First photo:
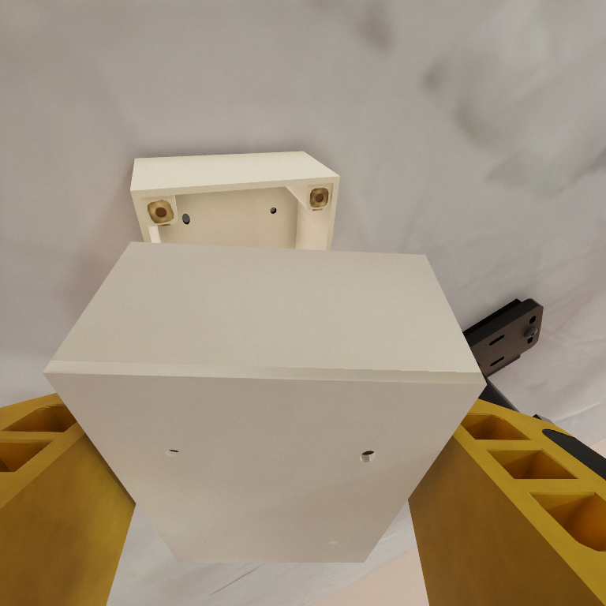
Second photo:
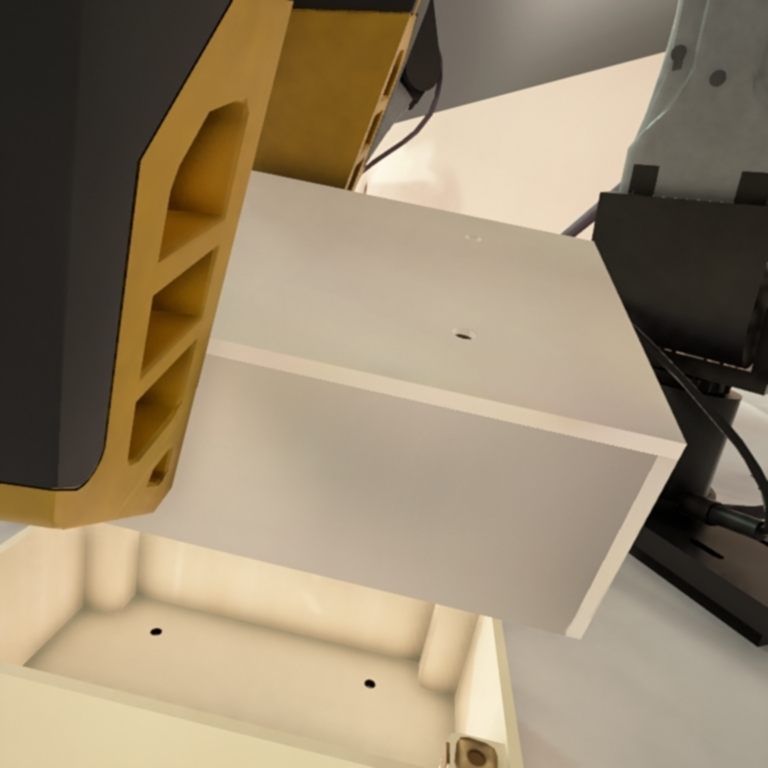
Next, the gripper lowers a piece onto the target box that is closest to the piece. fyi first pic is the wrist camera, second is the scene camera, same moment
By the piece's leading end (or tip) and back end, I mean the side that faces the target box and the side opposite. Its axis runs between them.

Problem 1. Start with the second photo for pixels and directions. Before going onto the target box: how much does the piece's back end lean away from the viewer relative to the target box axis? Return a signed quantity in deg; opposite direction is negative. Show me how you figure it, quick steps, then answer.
If it were straight, the piece would be seen about 71° from end-on
It's seen about 52° from end-on
Its back end leans 71 - 52 = 19° toward the viewer, so its leading end points away from the viewer
Answer: -19
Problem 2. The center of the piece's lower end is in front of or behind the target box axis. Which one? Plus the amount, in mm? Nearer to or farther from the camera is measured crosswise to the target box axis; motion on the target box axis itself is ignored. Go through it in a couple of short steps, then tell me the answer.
The second photo: leading end at (279, 413), target box at (253, 591)
The first photo: leading end at (278, 390), target box at (252, 312)
Let g be the gap along the axis, d the offset away from the second photo's camera, and s the offset to the right in the second photo
s ≈ -0.1 mm
In the second photo it looks 32.9 mm out along the axis: 0.81 g + 0.59 d = 32.9
In the first photo it looks -0.9 mm across the axis (right is positive): 1.0 d + 0.02 s = -0.9
Solving: g = 41.3 mm, d = -0.9 mm
Answer: 0.9 mm in front
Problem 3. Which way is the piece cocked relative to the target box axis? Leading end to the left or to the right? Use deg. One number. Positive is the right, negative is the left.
4
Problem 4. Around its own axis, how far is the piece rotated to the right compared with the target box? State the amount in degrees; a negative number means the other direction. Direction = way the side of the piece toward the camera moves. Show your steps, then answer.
Across its leading end, its midline runs from (15, 352) to (557, 477)
Matched to the target box, that would run from (15, 352) to (557, 477)
So it's rolled about 0°
Answer: 0
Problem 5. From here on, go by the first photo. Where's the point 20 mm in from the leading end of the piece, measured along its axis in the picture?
(275, 448)
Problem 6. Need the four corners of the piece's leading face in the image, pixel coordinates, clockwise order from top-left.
(130, 241), (425, 254), (352, 464), (200, 462)
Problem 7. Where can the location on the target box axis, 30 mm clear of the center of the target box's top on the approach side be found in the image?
(271, 364)
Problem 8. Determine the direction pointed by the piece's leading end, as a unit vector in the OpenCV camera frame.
[-0.01, -0.65, 0.76]
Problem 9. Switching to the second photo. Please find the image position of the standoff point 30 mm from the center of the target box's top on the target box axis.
(272, 464)
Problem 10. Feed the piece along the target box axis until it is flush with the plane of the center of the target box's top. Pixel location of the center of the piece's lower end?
(252, 594)
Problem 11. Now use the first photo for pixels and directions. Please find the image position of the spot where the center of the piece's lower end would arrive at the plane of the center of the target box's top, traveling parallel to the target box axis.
(249, 312)
